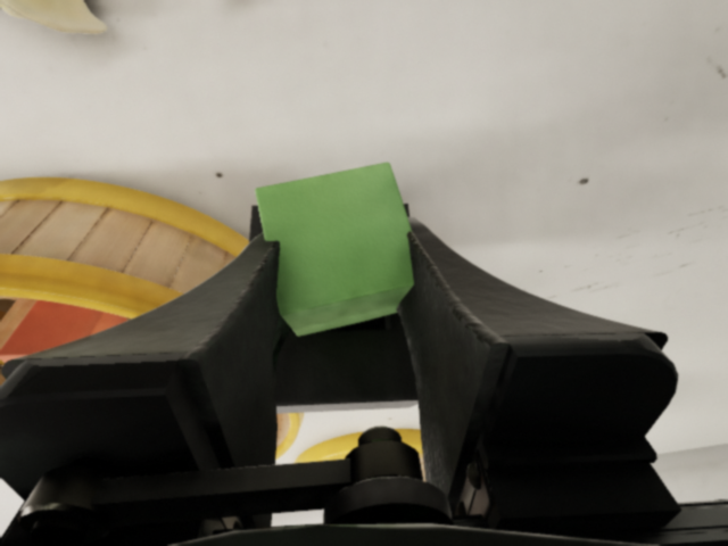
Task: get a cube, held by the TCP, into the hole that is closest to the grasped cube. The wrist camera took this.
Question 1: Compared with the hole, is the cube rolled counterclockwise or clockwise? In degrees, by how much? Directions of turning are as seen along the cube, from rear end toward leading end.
counterclockwise, 13 degrees
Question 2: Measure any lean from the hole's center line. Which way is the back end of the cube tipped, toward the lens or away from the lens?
Toward the lens
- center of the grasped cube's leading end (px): (339, 274)
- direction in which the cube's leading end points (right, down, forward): [-0.04, 0.30, 0.95]
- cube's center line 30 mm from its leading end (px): (336, 238)
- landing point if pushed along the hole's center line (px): (339, 276)
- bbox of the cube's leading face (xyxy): [275, 216, 405, 338]
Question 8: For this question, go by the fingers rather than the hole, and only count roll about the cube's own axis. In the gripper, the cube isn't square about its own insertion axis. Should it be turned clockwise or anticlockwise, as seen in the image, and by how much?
clockwise, 13°
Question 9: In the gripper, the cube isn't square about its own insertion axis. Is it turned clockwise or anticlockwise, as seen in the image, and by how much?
anticlockwise, 13°
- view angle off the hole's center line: 23 degrees
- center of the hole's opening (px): (329, 276)
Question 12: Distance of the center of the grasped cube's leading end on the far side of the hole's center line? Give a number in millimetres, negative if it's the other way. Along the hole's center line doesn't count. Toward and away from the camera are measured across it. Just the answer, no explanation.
0
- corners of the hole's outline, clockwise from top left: (273, 227), (383, 226), (391, 329), (267, 333)
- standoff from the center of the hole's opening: 2 mm
